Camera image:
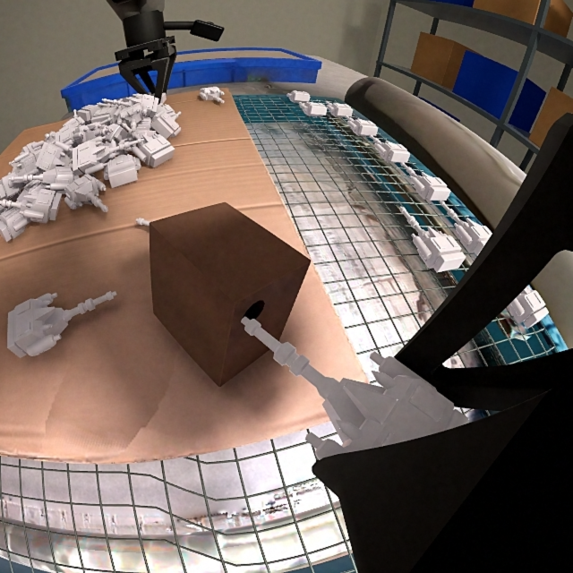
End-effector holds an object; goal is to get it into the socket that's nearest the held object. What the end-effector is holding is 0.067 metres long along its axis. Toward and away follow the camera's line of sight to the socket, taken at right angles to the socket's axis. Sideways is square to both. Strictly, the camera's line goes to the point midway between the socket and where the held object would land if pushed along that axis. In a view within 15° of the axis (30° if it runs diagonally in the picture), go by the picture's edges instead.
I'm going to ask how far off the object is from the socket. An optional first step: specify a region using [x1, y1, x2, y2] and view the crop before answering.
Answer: [170, 260, 320, 410]
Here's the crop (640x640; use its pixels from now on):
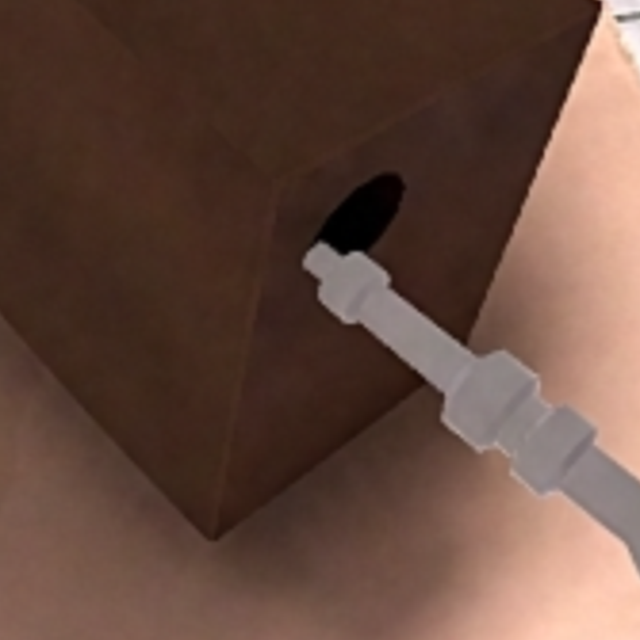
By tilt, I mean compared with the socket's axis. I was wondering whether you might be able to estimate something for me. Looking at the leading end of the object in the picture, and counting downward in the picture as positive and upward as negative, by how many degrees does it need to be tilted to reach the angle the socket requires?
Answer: -1.5°
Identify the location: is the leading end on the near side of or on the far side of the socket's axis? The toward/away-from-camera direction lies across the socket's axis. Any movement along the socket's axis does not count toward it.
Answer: Near side
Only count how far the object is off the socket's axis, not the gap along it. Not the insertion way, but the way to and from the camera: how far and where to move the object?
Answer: 6.1 mm farther from the camera
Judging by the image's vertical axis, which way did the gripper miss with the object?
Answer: Down
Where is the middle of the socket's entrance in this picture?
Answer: (356, 227)
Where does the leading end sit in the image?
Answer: (314, 254)
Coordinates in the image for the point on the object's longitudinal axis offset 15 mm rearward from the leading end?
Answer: (479, 391)
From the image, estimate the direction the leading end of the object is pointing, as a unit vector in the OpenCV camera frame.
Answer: [-0.76, -0.55, 0.35]
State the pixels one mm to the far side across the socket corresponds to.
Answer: 5.2
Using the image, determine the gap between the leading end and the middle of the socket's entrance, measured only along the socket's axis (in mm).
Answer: 1.6
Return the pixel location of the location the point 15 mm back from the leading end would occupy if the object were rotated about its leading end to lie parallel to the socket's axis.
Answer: (475, 396)
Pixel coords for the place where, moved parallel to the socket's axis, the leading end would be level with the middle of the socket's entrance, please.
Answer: (298, 240)
